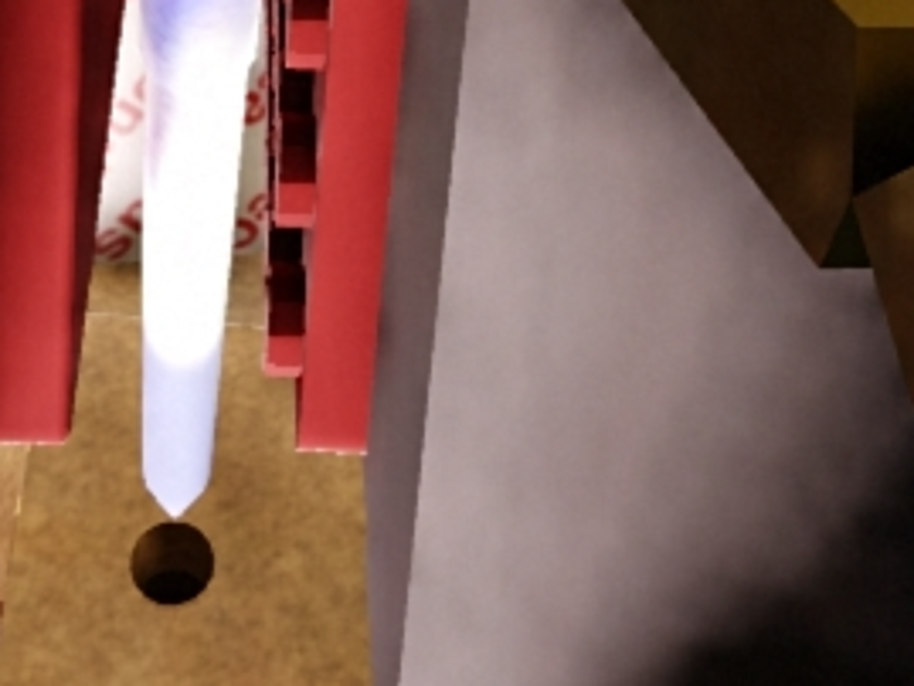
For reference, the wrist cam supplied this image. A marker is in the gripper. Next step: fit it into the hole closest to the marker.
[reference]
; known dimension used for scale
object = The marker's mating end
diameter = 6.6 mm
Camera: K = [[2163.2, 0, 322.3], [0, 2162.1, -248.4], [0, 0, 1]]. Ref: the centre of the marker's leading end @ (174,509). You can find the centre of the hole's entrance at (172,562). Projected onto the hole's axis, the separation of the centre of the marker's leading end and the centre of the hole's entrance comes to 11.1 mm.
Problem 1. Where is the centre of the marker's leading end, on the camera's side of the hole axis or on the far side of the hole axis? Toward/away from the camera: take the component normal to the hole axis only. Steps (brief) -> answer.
Leading end at (174,509), hole at (172,562)
Gap along the axis ≈ 11.1 mm
Pushed straight in, it lands at (175,551)
Its miss has a component of 11.7 px away from the camera
Scale that way ≈ 8.85 px/mm
Offset = 11.7 / 8.85 = 1.3 mm
=> far side

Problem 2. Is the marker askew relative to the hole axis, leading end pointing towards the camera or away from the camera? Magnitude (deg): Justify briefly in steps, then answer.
If it were straight, the marker would be seen about 23° from end-on
It's seen about 16° from end-on
Its tail end leans 23 - 16 = 7° towards the camera, so its leading end points away from the camera
=> away, 7°

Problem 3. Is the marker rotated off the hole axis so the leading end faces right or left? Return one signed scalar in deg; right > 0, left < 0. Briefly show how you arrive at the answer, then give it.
Leading end at (174,509)
50 mm back along its center line: (182,348)
If it were straight, that would be at (174,278)
The difference has a component of 7.9 px right
At about 11.13 px/mm, that's 7.9 / 11.13 = 0.7 mm
Its tail end leans asin(0.7 / 50) = 1° that way, so its leading end points left
=> -1

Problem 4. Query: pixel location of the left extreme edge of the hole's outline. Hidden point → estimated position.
(129,564)

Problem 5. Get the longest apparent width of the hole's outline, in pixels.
86 px

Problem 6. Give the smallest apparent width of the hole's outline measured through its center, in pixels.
82 px

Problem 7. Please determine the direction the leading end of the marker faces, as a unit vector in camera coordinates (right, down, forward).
[-0.07, 0.57, 0.82]
